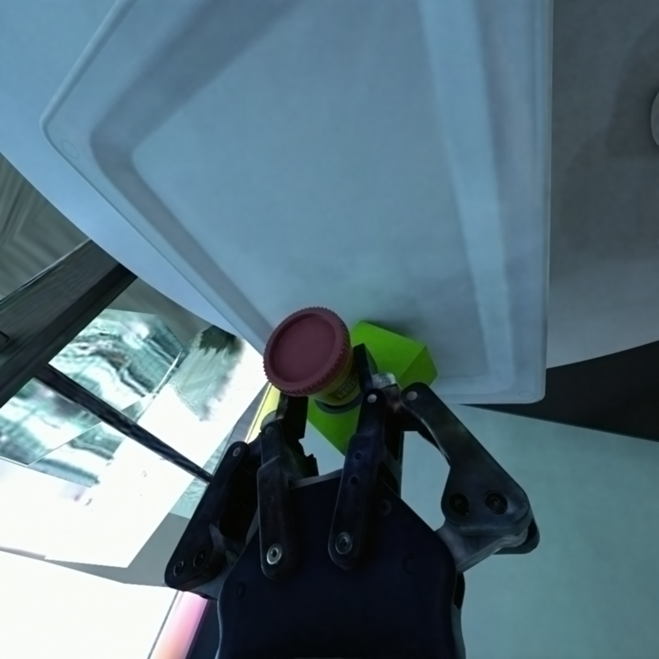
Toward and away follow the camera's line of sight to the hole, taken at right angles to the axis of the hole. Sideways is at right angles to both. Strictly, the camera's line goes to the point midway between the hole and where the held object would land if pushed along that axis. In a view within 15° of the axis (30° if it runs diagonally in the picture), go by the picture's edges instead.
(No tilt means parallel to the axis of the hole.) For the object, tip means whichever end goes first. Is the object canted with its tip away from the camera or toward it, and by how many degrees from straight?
Tip away from the camera, 11.1°
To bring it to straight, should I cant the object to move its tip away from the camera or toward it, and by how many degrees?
Tip toward the camera, 11.1°
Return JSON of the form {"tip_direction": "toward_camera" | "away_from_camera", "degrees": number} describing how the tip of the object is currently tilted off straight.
{"tip_direction": "away_from_camera", "degrees": 11.1}
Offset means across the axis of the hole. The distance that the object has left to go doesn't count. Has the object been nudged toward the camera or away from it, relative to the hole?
Toward it
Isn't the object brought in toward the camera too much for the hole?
Yes
